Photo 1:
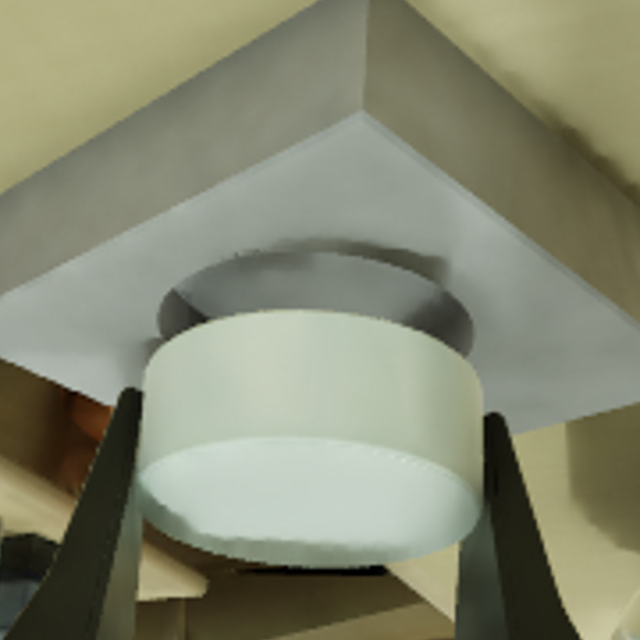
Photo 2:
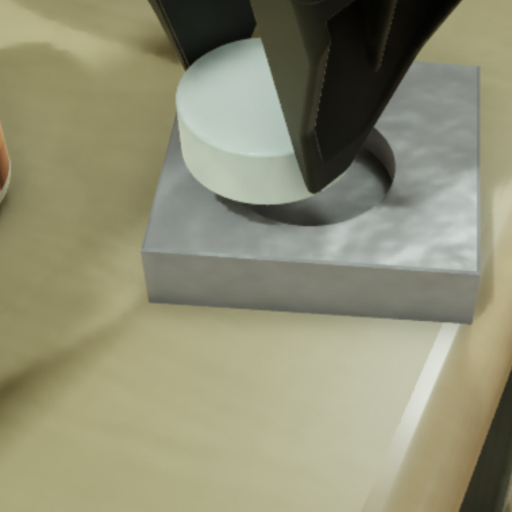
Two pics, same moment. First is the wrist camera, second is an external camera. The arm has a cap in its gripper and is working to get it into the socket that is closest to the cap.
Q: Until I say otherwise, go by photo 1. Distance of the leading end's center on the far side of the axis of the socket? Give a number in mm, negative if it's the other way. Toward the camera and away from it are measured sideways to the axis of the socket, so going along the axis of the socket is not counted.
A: -13.3
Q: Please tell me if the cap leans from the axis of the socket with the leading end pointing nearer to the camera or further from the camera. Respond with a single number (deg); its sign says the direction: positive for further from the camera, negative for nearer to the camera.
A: 1
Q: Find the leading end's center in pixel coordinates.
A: x=312, y=393
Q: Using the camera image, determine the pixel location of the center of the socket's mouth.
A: x=314, y=335
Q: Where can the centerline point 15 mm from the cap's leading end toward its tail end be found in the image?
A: x=306, y=499
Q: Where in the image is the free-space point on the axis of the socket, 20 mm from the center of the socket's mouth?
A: x=306, y=461
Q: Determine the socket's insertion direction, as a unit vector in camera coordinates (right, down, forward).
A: [0.07, -0.90, 0.43]
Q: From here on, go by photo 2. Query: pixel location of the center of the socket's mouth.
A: x=310, y=163
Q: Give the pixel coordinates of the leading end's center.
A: x=270, y=142
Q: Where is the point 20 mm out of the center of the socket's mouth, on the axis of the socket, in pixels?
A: x=310, y=108
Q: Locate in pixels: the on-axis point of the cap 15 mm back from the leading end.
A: x=267, y=98
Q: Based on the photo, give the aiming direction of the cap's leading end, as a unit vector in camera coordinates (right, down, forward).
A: [-0.09, 0.66, 0.74]
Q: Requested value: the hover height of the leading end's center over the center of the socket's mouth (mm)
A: 15.6 mm
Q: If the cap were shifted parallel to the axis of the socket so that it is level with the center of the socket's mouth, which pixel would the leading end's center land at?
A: x=271, y=185
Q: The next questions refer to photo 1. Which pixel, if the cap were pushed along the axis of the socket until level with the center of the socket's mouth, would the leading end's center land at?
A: x=318, y=290
